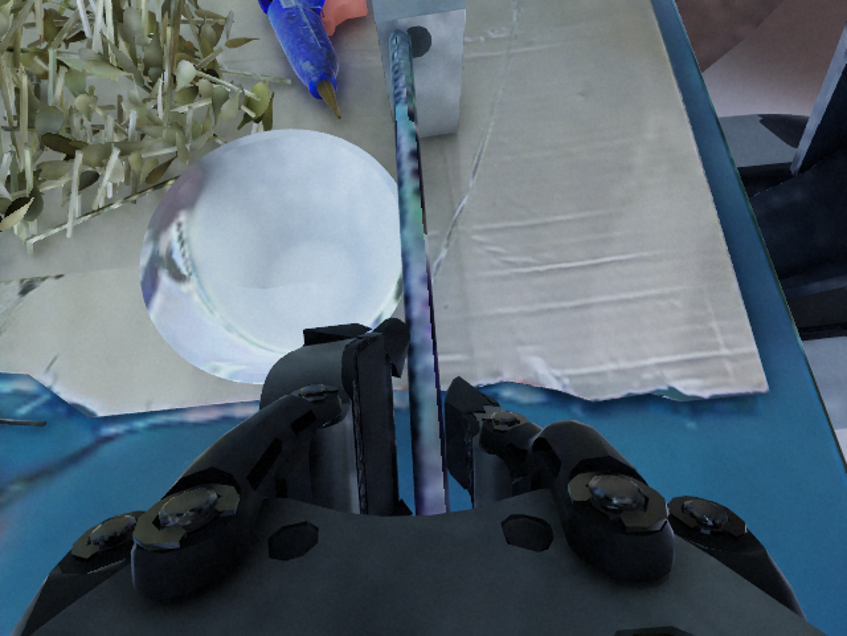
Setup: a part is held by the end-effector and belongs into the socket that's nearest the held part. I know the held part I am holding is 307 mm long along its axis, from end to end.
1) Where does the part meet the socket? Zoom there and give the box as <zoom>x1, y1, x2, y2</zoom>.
<zoom>330, 0, 470, 140</zoom>
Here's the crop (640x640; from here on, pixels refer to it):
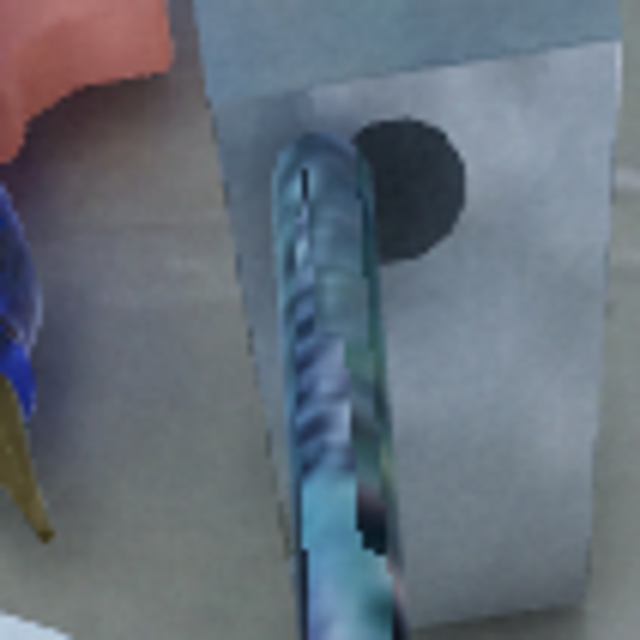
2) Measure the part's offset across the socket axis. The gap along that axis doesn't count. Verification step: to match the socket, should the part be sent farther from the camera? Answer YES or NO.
YES
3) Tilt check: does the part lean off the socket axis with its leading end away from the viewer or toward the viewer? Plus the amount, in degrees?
3 deg away
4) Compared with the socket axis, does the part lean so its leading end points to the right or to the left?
Right
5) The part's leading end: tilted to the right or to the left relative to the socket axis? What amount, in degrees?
3 deg right
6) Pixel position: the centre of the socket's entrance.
(394, 193)
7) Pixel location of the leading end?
(322, 185)
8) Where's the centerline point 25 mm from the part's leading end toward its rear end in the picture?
(335, 374)
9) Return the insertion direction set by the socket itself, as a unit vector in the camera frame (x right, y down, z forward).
[-0.14, -0.96, 0.24]
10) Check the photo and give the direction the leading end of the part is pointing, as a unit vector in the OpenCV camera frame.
[-0.07, -0.96, 0.28]
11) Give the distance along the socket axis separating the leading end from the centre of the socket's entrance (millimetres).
0.7
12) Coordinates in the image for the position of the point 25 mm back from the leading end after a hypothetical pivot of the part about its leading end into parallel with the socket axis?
(352, 382)
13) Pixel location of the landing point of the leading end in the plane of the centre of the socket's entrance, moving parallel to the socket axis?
(321, 179)
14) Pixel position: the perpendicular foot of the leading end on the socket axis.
(395, 199)
